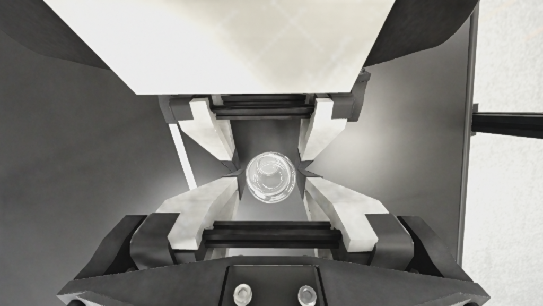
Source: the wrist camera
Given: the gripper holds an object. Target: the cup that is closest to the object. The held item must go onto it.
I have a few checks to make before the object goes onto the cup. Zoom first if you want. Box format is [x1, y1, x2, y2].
[220, 130, 320, 230]
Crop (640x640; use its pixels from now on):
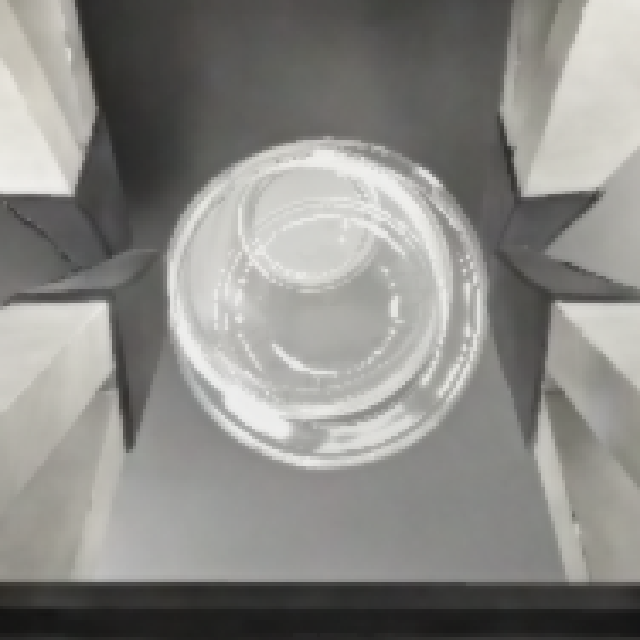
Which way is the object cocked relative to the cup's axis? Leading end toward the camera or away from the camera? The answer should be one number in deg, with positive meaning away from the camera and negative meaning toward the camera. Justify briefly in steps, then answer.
If it were straight, the object would be seen about 21° from end-on
It's seen about 8° from end-on
Its rear end leans 21 - 8 = 13° toward the camera, so its leading end points away from the camera
Answer: +13
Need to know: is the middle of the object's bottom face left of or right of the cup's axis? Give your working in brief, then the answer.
Leading end at (328, 302), cup at (308, 289)
Gap along the axis ≈ 5.7 mm
Pushed straight on, it lands at (328, 288)
Its miss has a component of 19.6 px right
Scale that way ≈ 6.61 px/mm
Offset = 19.6 / 6.61 = 3.0 mm
Answer: Right
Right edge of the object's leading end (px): (493, 301)
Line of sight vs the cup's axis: 21°
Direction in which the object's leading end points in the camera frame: [0.00, -0.01, 1.00]
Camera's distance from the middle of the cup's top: 17.5 cm
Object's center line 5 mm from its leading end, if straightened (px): (328, 315)
